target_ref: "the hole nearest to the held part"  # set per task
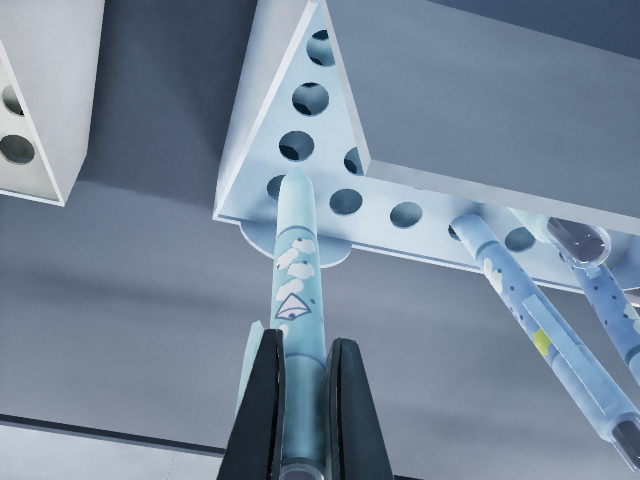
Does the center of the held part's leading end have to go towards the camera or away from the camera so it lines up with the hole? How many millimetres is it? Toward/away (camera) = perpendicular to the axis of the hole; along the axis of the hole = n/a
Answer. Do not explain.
2 mm towards
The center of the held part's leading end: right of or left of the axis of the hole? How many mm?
0 mm
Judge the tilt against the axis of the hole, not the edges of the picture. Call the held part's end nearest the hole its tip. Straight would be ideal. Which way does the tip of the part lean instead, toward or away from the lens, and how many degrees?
Away from the lens, 9°
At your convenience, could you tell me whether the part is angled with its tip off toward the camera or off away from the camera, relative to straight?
Away
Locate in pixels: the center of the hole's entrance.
(296, 146)
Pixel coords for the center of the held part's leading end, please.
(296, 168)
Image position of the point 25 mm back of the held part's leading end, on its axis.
(296, 201)
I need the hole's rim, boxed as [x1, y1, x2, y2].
[278, 130, 314, 161]
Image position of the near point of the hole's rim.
(296, 130)
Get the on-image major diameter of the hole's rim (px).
36
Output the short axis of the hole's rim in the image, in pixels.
31
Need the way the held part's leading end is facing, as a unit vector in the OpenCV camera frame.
[-0.03, -0.47, 0.88]
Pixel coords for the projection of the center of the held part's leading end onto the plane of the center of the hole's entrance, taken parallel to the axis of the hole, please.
(296, 150)
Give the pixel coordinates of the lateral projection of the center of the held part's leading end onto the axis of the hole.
(296, 163)
